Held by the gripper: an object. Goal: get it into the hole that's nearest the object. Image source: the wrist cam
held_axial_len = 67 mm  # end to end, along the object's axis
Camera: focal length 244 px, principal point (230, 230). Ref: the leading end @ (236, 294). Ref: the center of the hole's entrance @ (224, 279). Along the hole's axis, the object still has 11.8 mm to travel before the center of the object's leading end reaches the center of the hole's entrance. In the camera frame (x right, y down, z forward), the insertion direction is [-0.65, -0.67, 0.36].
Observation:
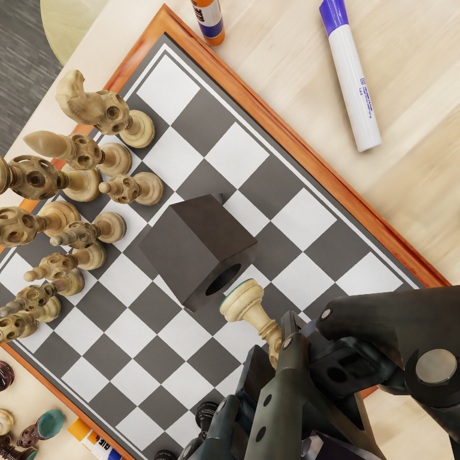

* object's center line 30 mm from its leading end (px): (273, 336)
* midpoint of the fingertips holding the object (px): (284, 345)
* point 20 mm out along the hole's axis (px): (246, 305)
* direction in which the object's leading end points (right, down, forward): [-0.64, -0.62, 0.46]
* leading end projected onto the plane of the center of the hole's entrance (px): (223, 279)

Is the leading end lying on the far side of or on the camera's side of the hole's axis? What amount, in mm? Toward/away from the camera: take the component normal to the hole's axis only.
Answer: Unclear from this view: probably between 4.0 mm to the camera's side and 8.0 mm to the far side. A closer look or another angle would help.

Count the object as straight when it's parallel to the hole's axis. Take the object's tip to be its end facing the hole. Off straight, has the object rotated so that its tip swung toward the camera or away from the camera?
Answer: Away from the camera

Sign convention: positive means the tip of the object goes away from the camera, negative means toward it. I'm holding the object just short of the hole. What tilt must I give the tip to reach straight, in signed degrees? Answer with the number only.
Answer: -6
